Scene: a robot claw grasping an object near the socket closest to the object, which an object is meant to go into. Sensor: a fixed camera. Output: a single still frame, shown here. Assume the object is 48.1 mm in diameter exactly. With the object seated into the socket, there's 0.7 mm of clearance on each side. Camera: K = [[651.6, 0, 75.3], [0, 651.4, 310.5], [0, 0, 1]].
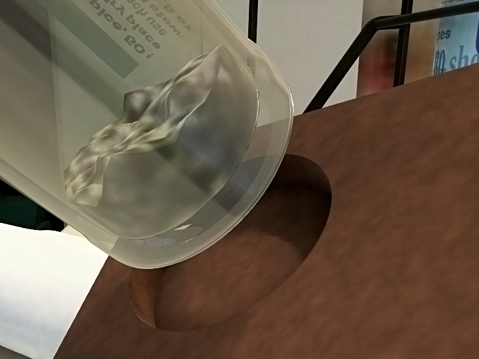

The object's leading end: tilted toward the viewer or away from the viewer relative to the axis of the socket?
away

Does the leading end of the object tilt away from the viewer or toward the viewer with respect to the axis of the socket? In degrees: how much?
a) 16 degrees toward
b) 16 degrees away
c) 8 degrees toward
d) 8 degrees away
d

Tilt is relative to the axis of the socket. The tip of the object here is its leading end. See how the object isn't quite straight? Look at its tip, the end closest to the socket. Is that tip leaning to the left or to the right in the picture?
Right

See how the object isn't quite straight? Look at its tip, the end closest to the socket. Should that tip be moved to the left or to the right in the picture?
Left

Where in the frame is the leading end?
[190, 166]

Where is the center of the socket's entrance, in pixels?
[220, 238]

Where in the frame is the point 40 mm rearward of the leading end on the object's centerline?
[43, 40]

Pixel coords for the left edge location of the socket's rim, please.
[131, 306]

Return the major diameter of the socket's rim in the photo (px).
235 px

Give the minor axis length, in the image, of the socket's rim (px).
130 px

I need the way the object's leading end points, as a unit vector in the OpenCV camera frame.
[0.72, 0.41, 0.57]

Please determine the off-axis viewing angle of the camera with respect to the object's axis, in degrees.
55 degrees

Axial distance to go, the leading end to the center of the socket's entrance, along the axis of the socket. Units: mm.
18.1 mm

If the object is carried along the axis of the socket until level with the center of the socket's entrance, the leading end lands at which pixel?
[235, 225]
